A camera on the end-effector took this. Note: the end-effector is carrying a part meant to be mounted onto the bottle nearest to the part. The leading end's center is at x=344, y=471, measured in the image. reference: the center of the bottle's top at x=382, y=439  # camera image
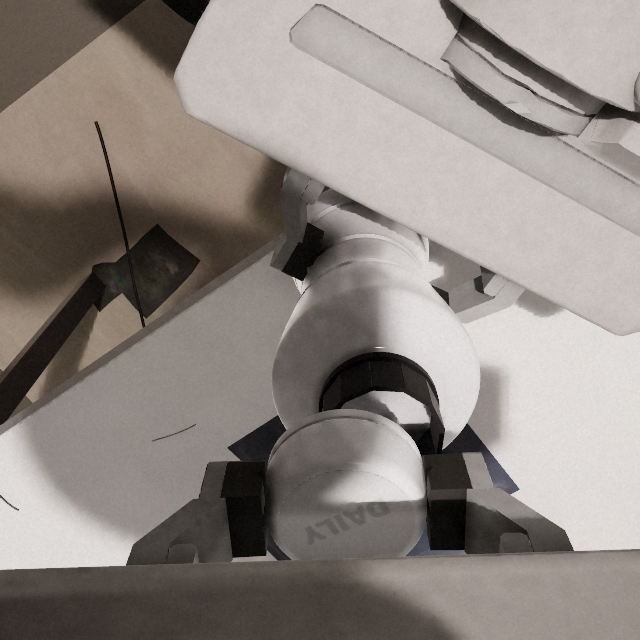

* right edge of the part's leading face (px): x=422, y=466

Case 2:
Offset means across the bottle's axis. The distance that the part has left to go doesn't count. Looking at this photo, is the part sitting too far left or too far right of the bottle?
It's sitting too far left.

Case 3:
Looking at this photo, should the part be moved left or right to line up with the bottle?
It should be moved right.
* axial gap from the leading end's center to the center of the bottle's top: 14.4 mm
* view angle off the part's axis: 40°
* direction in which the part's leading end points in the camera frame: [0.01, -0.47, 0.88]
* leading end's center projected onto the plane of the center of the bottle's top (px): x=343, y=440
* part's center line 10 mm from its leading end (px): x=345, y=498

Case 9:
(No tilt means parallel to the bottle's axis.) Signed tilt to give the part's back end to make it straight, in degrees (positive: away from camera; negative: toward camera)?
-4°

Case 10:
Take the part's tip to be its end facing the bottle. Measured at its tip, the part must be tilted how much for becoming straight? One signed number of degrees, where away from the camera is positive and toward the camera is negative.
+4°
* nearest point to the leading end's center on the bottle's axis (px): x=386, y=471
